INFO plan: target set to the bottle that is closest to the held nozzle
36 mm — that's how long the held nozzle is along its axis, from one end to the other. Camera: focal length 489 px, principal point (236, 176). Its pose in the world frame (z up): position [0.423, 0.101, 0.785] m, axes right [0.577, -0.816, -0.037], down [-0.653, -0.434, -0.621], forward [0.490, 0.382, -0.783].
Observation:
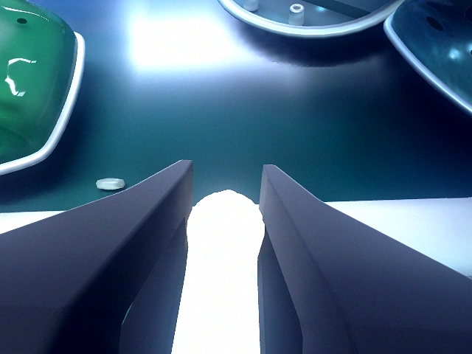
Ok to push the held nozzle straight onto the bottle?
Not yet. Tilt the held nozzle's top 17° to the far side, pivoting on its bottom. Move the held nozzle 8.0 mm left and 2.2 mm to the near side. Then guide it straight on.
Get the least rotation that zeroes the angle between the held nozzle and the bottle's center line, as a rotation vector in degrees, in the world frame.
[-12, 12, 0]
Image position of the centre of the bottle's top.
(199, 294)
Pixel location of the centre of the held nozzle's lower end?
(224, 247)
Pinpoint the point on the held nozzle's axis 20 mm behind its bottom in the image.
(223, 224)
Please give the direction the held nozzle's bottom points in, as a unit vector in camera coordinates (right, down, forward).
[-0.02, 0.37, 0.93]
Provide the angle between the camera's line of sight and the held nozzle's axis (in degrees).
14
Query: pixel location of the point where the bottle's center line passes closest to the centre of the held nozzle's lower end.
(192, 261)
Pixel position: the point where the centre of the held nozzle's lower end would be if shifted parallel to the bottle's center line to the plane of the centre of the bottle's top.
(227, 282)
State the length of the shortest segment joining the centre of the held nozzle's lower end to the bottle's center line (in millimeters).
8.3
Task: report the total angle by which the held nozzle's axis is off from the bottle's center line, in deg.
17
